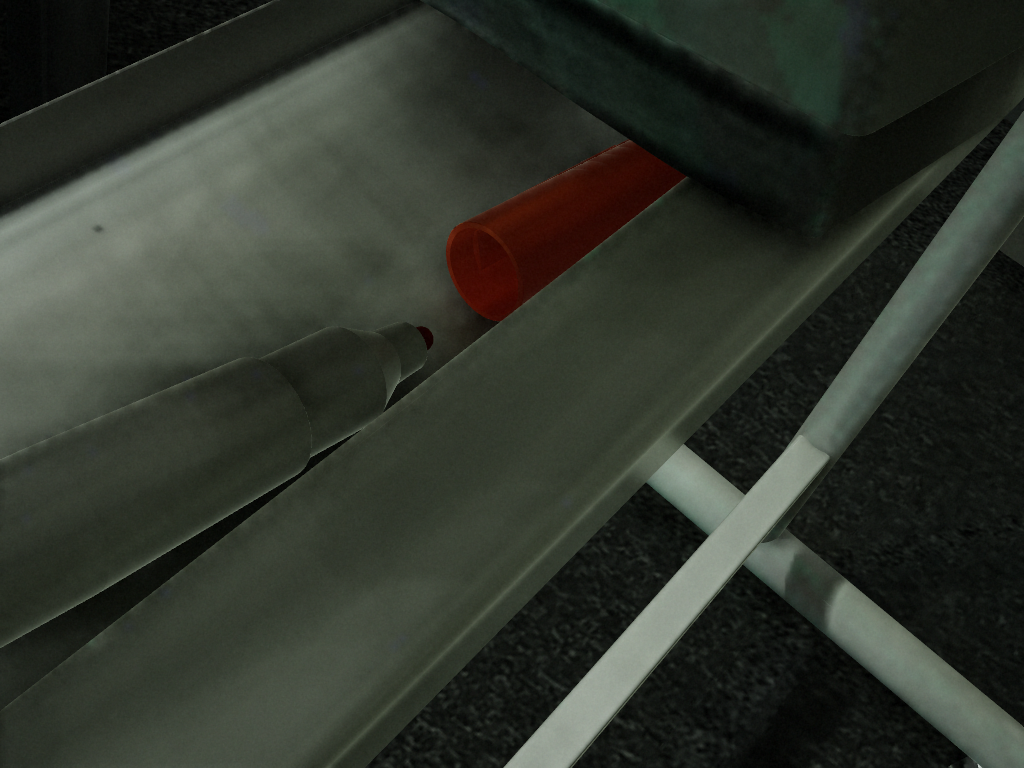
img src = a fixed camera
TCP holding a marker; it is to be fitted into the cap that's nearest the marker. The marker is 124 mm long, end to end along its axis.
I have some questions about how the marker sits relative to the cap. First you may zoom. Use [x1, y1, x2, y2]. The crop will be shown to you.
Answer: [260, 150, 670, 560]
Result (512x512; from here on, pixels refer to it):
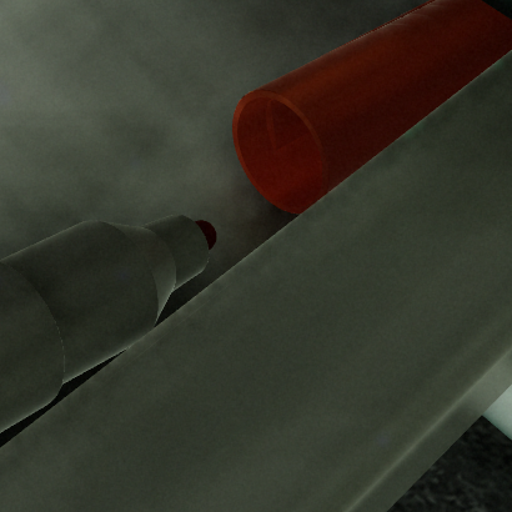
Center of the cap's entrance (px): (279, 152)
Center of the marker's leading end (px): (210, 231)
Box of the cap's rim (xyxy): [237, 97, 322, 206]
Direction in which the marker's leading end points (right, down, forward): [0.61, -0.36, 0.70]
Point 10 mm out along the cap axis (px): (219, 185)
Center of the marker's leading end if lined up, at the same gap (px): (177, 208)
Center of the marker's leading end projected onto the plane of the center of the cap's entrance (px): (311, 173)
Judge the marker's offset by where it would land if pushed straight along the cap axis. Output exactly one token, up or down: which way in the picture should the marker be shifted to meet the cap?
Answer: up
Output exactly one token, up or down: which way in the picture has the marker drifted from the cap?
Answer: down
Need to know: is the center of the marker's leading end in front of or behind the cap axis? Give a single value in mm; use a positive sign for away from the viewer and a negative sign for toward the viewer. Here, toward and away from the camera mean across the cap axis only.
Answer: -3
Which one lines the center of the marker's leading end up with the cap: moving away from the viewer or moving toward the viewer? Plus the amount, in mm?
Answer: Away, 3 mm
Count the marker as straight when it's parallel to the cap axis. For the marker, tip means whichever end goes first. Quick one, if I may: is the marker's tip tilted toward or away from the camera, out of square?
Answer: Away
